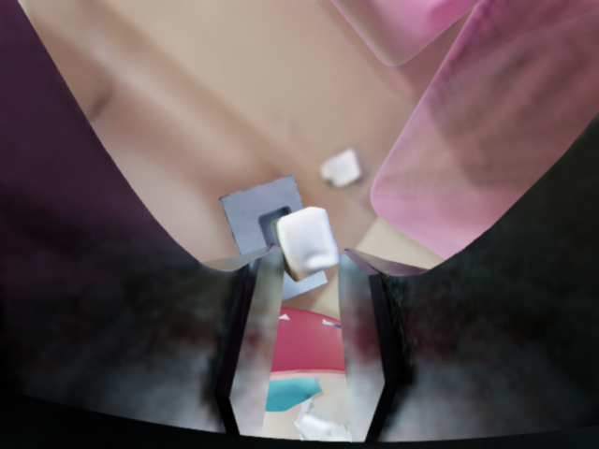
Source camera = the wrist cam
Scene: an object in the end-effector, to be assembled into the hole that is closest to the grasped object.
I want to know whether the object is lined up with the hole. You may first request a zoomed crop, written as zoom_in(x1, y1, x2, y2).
zoom_in(200, 160, 350, 310)
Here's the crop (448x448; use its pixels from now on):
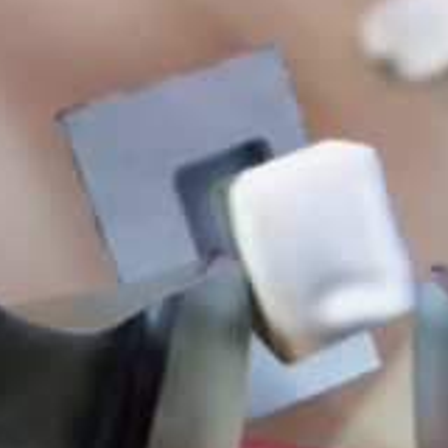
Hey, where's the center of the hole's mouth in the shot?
[237, 209]
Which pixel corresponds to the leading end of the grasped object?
[298, 238]
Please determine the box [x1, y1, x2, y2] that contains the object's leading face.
[203, 136, 387, 341]
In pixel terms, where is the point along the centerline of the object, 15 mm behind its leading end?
[329, 255]
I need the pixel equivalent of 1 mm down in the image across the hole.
5.2
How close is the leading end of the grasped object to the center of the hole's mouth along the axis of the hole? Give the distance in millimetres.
Can't tell exactly from nearly end-on: about 43 to 63 mm. A side view would settle it.
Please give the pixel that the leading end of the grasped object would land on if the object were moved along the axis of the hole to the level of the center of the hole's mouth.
[219, 200]
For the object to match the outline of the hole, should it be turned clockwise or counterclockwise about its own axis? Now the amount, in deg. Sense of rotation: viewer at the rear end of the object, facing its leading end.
Counterclockwise, 0.8°
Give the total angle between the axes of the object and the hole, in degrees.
0.5°
